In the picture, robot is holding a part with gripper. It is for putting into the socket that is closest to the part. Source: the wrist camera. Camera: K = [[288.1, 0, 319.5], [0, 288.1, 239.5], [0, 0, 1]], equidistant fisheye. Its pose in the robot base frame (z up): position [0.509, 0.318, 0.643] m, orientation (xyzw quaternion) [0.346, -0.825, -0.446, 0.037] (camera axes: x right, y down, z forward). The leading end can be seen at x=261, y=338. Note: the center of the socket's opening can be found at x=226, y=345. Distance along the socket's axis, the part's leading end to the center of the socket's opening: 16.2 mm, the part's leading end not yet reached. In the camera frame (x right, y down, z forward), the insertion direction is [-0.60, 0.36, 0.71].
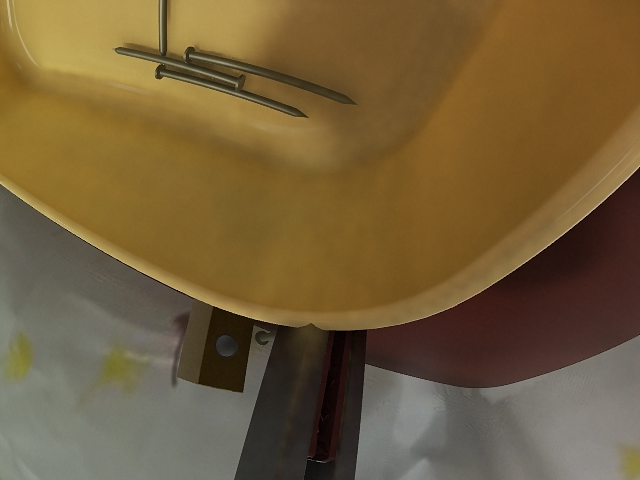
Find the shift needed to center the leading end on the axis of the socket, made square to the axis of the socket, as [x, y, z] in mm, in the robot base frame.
[7.6, 0.0, 6.0]
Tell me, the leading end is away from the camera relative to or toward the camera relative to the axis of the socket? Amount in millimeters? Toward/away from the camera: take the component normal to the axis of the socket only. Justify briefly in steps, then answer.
Leading end at x=261, y=338, socket at x=226, y=345
Gap along the axis ≈ 16.2 mm
Pushed straight in, it lands at x=245, y=341
Its miss has a component of 20.1 px away from the camera
Scale that way ≈ 2.08 px/mm
Offset = 20.1 / 2.08 = 9.7 mm
=> away, 9.7 mm
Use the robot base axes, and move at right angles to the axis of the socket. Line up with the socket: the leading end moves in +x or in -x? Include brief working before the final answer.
Move down in the image ≈ 0.7 mm, along [-0.56, 0.00, 0.83]
Move away from the camera ≈ -9.6 mm, along [-0.83, 0.00, -0.56]
x: 0.7 × -0.56 + -9.6 × -0.83 = 7.6 mm
=> +x
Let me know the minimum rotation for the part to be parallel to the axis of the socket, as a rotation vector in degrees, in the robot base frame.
[-1, 0, -1]
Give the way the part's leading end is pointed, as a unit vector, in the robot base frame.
[-0.01, 1.00, 0.01]
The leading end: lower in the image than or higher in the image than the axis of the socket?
higher
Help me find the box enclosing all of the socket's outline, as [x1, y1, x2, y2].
[215, 335, 236, 356]
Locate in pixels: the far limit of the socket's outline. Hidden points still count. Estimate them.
x=235, y=344
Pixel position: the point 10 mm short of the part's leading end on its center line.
x=273, y=335
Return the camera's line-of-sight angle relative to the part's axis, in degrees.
26°
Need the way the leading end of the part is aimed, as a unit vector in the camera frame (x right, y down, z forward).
[-0.60, 0.38, 0.71]
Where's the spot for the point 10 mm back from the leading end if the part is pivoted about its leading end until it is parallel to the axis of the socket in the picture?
x=273, y=336
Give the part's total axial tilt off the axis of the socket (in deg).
1°
